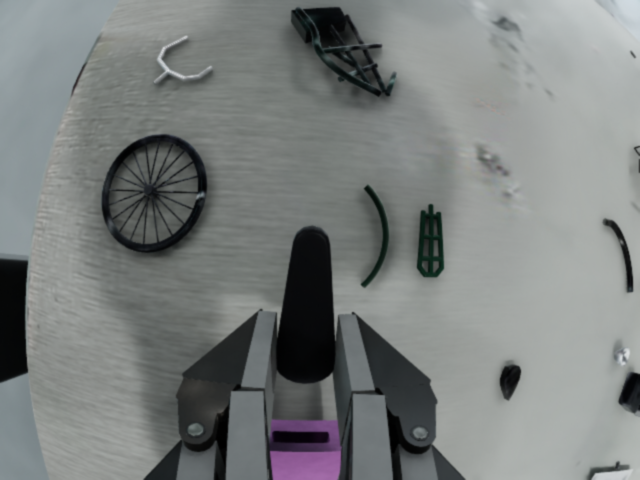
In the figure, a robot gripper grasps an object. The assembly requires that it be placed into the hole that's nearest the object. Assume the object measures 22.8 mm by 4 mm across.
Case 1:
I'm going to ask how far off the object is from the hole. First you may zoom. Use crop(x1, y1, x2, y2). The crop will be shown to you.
crop(170, 170, 480, 480)
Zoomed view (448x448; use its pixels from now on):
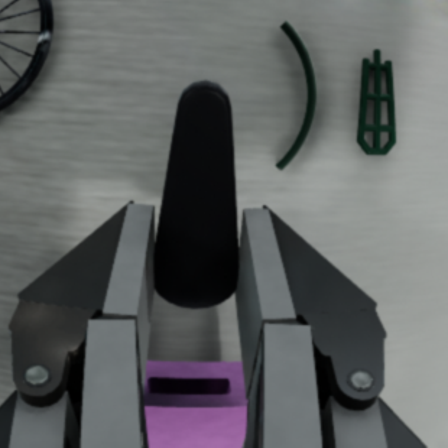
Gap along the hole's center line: 29 mm
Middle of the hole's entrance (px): (188, 386)
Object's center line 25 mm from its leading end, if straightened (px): (199, 233)
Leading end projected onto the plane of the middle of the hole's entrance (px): (189, 366)

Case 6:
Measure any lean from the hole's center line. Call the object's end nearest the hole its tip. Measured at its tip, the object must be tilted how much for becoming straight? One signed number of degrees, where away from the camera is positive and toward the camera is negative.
-4°
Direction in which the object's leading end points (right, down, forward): [-0.06, 0.92, 0.39]

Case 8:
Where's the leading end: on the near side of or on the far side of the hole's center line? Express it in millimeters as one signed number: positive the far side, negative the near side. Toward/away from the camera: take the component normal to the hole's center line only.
8

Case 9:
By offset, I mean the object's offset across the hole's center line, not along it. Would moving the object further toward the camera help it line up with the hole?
Yes

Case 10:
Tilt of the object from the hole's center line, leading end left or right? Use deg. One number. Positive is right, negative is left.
1

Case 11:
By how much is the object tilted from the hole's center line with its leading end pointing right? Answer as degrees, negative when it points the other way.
1
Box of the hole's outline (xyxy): [146, 376, 231, 394]

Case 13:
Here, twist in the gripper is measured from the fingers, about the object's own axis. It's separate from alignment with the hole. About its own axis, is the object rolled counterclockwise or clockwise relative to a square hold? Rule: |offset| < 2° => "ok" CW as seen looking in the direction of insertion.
ok
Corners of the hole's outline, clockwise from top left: (147, 376), (229, 378), (231, 394), (146, 393)
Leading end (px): (194, 305)
